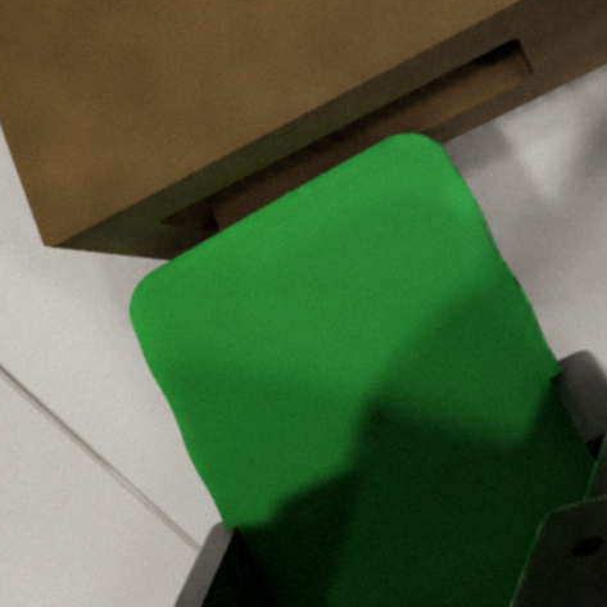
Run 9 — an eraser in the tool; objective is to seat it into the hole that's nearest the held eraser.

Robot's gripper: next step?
Swing the eraser's tail end 5° left, pivoting on its leading end. Turn it 5° counterclockwise, as seen from its tail end. Move the eraser 13.3 mm right and 11.4 mm towards the camera. Then guide it straight in.

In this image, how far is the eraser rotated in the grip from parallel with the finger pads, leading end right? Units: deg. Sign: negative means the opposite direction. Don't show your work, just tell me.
0
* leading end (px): (280,214)
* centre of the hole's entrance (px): (346,148)
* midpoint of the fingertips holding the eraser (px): (425,491)
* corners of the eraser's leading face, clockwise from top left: (128,281), (407,122), (425,150), (178,289)
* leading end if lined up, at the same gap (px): (353,164)
